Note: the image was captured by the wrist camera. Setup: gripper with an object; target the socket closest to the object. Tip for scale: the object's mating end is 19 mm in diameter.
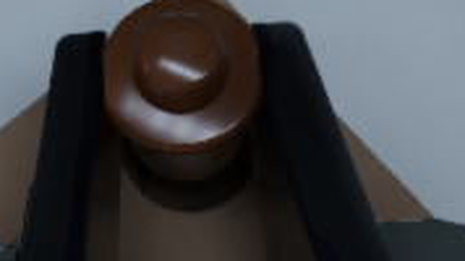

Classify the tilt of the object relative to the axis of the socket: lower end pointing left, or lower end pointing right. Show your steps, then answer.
Lower end at (186, 122)
20 mm back along its center line: (181, 79)
If it were straight, that would be at (177, 87)
The difference has a component of 4.4 px right
At about 8.18 px/mm, that's 4.4 / 8.18 = 0.5 mm
Its top leans asin(0.5 / 20) = 1° that way, so its lower end points left
So: Left

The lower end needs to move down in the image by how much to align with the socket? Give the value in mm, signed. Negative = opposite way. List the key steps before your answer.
Lower end at (186, 122), socket at (189, 138)
Gap along the axis ≈ 1.7 mm
Pushed straight in, it lands at (187, 125)
Its miss has a component of 13.0 px up in the image
Scale that way ≈ 6.7 px/mm
Offset = 13.0 / 6.7 = 1.9 mm
So: 1.9

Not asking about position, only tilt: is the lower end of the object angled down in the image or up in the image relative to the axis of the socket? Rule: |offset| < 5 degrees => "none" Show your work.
Lower end at (186, 122)
20 mm back along its center line: (181, 79)
If it were straight, that would be at (177, 87)
The difference has a component of 8.4 px up in the image
At about 8.03 px/mm, that's 8.4 / 8.03 = 1.0 mm
Its top leans asin(1.0 / 20) = 3° that way, so its lower end points down in the image
So: none
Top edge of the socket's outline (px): (189, 70)
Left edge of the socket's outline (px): (120, 138)
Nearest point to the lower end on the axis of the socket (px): (189, 135)
